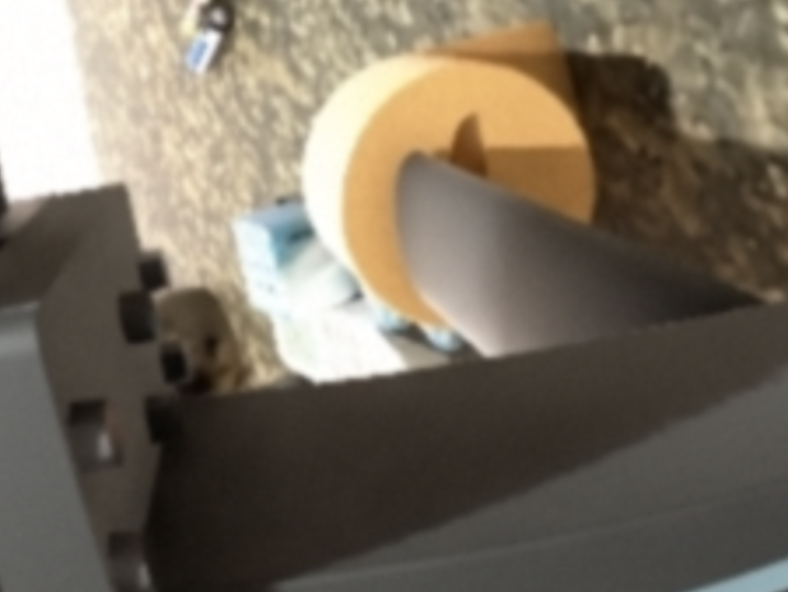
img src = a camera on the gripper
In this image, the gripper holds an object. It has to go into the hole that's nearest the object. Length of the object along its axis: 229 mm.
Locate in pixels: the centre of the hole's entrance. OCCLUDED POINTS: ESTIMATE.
[472, 199]
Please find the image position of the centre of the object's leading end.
[414, 234]
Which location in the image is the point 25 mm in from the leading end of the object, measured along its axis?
[447, 259]
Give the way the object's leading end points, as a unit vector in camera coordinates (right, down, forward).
[-0.20, -0.02, 0.98]
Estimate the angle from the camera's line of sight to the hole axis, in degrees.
22
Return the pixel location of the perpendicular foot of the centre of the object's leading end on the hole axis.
[475, 200]
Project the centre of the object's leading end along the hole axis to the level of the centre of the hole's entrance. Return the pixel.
[412, 232]
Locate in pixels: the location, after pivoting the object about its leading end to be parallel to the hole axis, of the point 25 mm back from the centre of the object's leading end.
[449, 259]
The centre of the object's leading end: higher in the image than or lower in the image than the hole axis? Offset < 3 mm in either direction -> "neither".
Lower
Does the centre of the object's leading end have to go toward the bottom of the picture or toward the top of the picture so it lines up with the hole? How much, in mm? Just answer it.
7 mm up
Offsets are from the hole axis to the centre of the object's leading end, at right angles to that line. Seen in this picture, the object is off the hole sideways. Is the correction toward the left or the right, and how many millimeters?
Toward the right, 15 mm
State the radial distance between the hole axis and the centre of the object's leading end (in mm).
16
